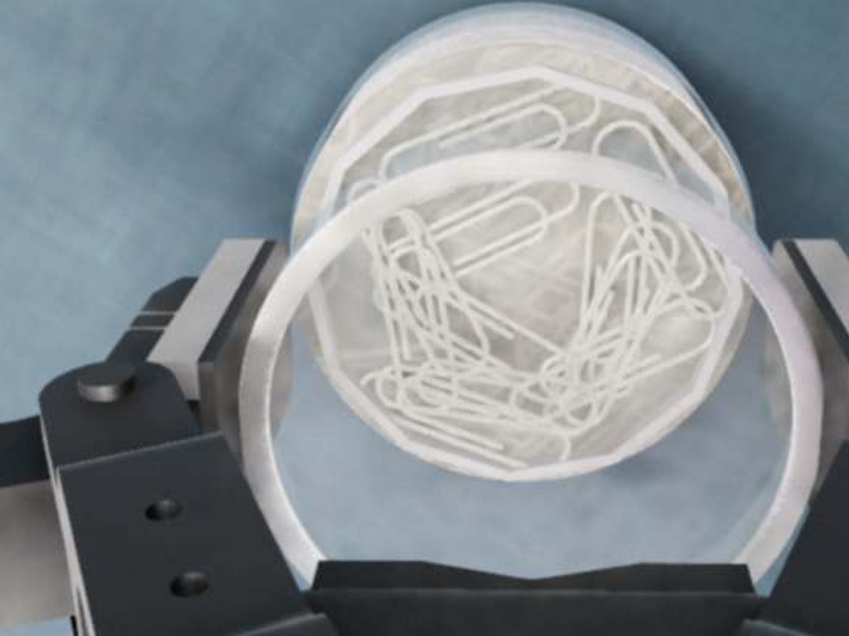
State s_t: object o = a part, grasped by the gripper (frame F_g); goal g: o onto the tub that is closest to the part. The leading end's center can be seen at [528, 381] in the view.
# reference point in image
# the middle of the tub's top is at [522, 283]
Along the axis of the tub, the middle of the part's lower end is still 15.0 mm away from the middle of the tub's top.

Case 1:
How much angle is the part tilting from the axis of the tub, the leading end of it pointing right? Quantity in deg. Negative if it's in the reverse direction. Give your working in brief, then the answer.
Leading end at [528, 381]
10 mm back along its center line: [528, 423]
If it were straight, that would be at [529, 421]
The difference has a component of 0.7 px left
At about 9.45 px/mm, that's 0.7 / 9.45 = 0.1 mm
Its rear end leans asin(0.1 / 10) = 1° that way, so its leading end points right
Answer: 1

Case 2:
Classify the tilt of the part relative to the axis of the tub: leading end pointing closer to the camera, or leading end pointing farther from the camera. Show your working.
Leading end at [528, 381]
10 mm back along its center line: [528, 423]
If it were straight, that would be at [529, 421]
The difference has a component of 2.4 px farther from the camera
At about 8.58 px/mm, that's 2.4 / 8.58 = 0.3 mm
Its rear end leans asin(0.3 / 10) = 2° that way, so its leading end points closer to the camera
Answer: closer

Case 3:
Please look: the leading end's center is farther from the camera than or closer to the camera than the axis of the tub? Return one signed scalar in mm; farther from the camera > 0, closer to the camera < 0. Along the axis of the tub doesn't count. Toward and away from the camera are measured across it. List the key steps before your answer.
Leading end at [528, 381], tub at [522, 283]
Gap along the axis ≈ 15.0 mm
Pushed straight on, it lands at [527, 330]
Its miss has a component of 46.6 px farther from the camera
Scale that way ≈ 7.51 px/mm
Offset = 46.6 / 7.51 = 6.2 mm
Answer: 6.2
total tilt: 2 degrees
